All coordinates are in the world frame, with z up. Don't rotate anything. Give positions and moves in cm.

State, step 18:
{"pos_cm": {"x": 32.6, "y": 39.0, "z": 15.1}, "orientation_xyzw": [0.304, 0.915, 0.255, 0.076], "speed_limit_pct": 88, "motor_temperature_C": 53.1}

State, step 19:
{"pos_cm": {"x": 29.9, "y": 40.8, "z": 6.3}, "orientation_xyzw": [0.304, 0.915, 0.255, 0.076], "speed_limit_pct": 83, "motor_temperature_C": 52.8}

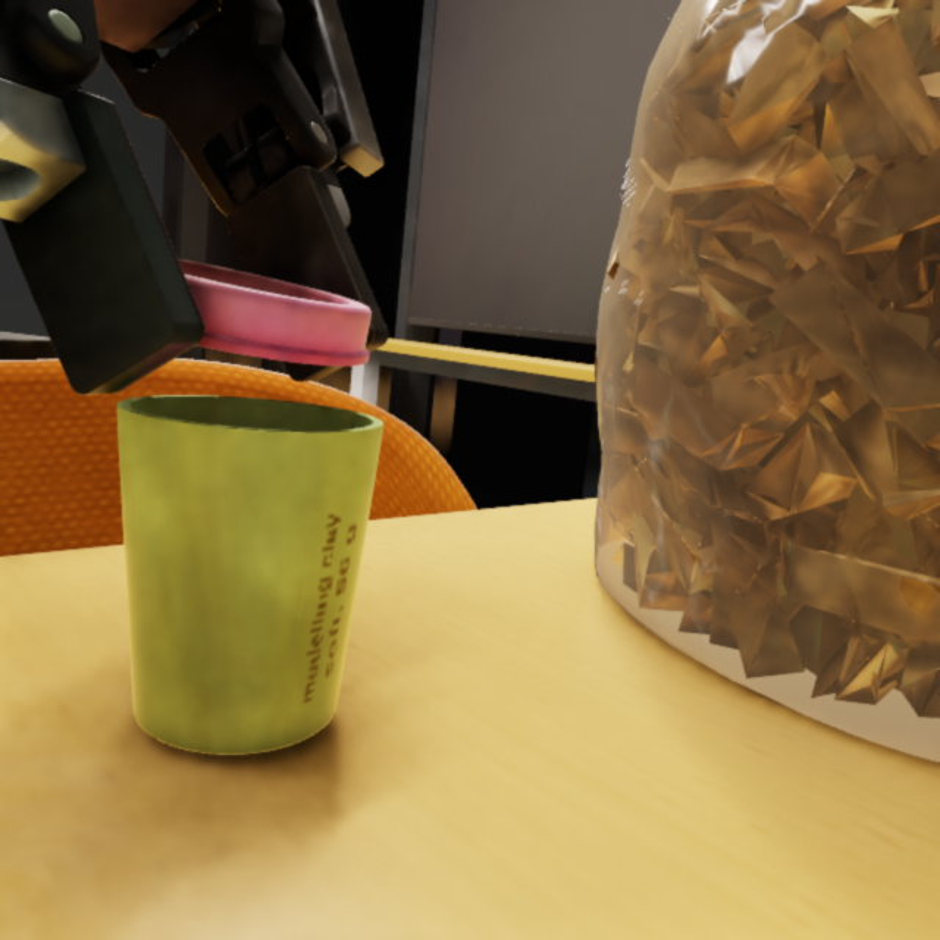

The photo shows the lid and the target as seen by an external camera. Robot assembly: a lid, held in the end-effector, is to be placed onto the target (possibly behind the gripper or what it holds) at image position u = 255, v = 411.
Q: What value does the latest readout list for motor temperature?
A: 52.8 C
